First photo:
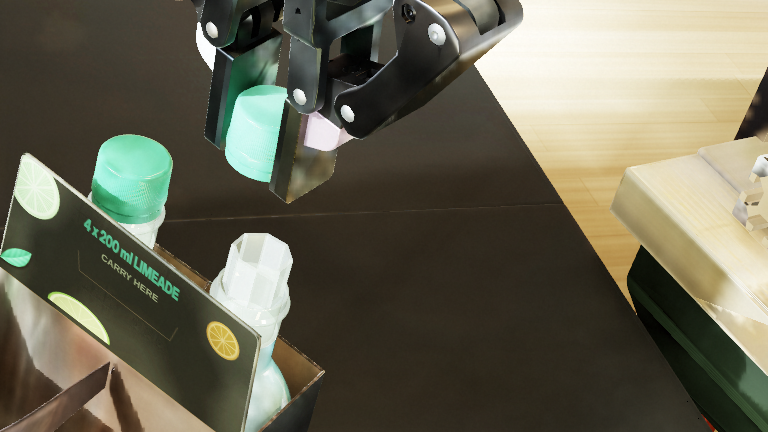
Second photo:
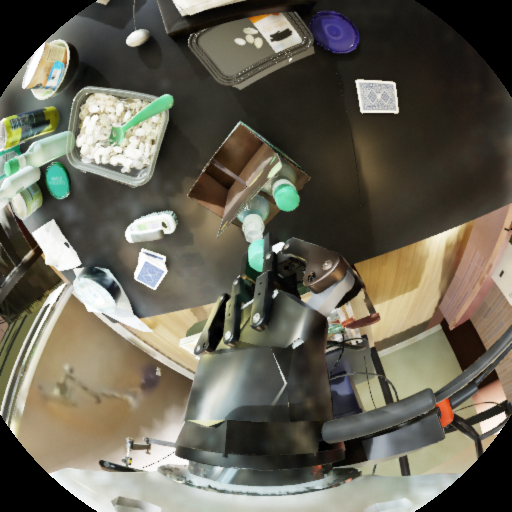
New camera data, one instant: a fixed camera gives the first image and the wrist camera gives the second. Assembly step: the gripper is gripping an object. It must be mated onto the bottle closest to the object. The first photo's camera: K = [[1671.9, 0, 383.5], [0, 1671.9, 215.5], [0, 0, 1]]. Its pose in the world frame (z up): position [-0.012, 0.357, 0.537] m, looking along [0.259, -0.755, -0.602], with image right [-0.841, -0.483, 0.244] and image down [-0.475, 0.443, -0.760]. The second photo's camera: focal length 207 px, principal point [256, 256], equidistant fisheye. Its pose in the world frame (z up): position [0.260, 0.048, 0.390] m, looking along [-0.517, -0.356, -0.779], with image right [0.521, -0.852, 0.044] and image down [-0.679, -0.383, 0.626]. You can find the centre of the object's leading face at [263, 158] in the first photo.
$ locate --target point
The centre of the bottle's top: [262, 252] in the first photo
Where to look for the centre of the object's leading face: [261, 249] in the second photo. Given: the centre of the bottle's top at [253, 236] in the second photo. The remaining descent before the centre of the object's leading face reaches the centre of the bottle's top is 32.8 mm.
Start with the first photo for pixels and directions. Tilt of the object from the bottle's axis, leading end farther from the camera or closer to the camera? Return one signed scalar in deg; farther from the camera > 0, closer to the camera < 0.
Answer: -1
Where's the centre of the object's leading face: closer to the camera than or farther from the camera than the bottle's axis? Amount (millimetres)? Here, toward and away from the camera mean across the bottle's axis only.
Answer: 5 mm farther
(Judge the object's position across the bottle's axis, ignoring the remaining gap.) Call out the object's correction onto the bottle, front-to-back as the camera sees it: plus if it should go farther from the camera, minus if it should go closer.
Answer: -5 mm
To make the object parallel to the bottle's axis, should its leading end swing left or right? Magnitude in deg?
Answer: 1 deg left
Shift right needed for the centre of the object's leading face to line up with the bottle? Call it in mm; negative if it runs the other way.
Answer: +7
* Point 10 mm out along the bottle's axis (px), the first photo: [268, 228]
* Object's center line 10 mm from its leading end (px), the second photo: [261, 255]
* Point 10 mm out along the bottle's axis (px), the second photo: [254, 241]
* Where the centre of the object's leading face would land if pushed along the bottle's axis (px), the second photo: [259, 231]
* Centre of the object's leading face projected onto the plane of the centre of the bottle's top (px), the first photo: [243, 237]
